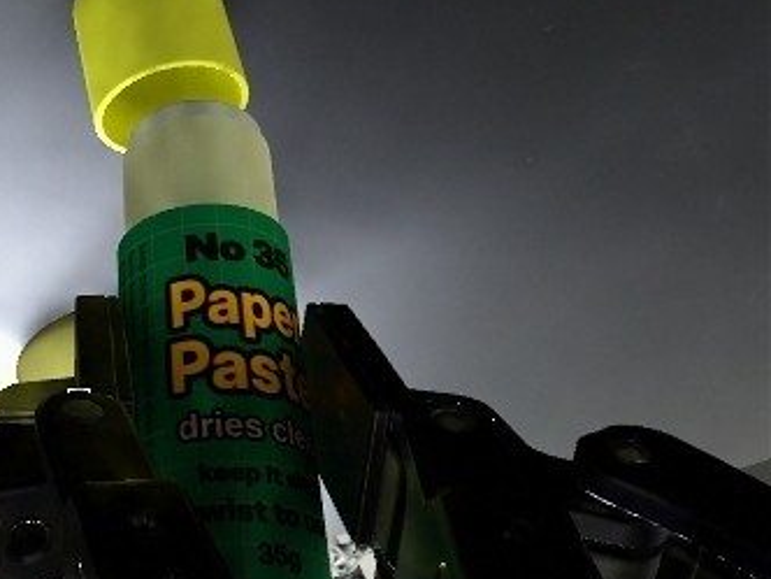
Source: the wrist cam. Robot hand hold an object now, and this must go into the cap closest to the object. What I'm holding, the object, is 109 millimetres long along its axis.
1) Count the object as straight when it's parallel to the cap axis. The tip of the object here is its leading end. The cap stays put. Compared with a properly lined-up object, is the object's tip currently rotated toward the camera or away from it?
The tip is rotated 6° away from the camera.

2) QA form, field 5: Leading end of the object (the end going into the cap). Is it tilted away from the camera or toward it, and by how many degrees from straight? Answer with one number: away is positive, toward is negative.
6°

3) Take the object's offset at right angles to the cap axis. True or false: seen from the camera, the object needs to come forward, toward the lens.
False

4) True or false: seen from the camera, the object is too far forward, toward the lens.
True

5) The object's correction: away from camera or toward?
Away from the camera.

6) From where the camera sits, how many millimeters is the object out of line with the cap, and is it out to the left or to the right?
2.6 mm, to the right

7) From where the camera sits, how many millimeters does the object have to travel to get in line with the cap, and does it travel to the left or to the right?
2.6 mm, to the left

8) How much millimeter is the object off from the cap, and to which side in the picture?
2.6 mm to the right

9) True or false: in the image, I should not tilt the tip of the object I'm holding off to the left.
False

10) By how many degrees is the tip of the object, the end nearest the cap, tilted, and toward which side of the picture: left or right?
8° to the right
